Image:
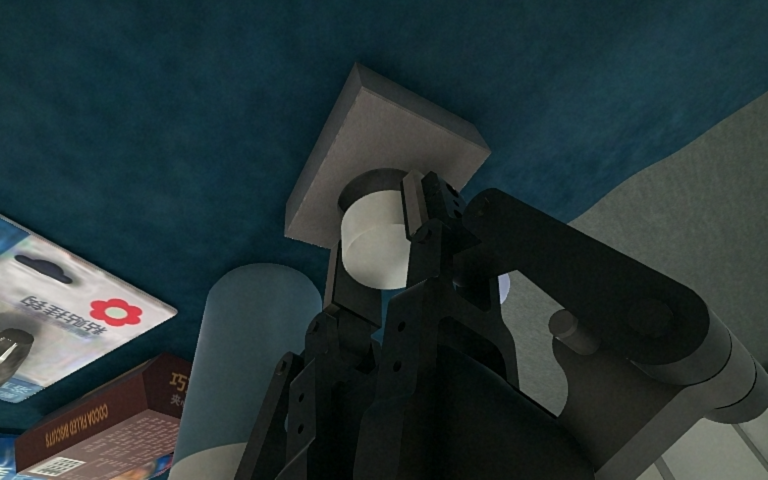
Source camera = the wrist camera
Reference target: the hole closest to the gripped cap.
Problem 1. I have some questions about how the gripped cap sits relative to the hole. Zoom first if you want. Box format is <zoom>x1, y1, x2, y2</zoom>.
<zoom>280, 120, 450, 290</zoom>
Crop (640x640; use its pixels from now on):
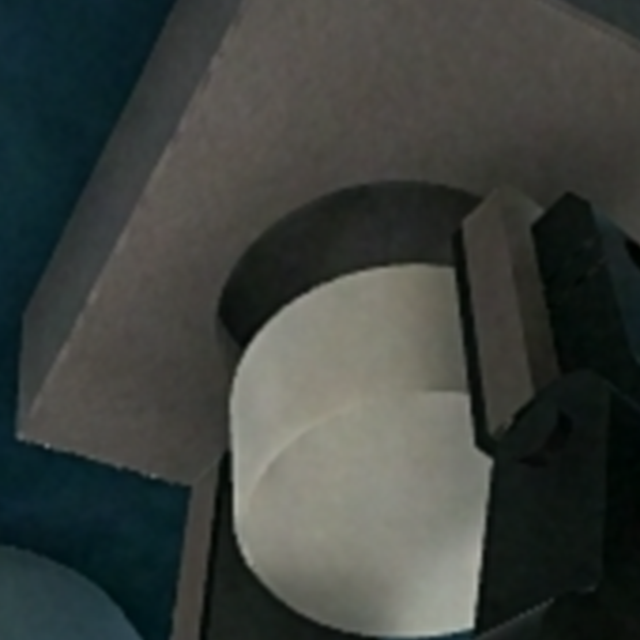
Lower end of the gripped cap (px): [403, 404]
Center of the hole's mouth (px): [386, 325]
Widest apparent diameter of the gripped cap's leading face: 343 px
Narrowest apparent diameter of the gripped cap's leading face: 255 px
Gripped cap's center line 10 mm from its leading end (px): [412, 470]
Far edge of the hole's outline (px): [412, 444]
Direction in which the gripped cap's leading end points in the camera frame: [-0.09, -0.69, 0.72]
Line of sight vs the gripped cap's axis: 42 degrees
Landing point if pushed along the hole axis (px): [382, 311]
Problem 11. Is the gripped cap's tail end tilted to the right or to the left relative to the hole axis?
Left
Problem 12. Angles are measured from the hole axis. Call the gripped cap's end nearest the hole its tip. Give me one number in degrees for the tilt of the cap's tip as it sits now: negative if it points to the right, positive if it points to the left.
-3°
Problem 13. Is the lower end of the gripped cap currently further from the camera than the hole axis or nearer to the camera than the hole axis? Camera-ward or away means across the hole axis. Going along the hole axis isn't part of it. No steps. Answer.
Nearer
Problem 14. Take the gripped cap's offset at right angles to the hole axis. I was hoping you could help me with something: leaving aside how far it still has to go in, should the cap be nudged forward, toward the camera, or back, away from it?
back
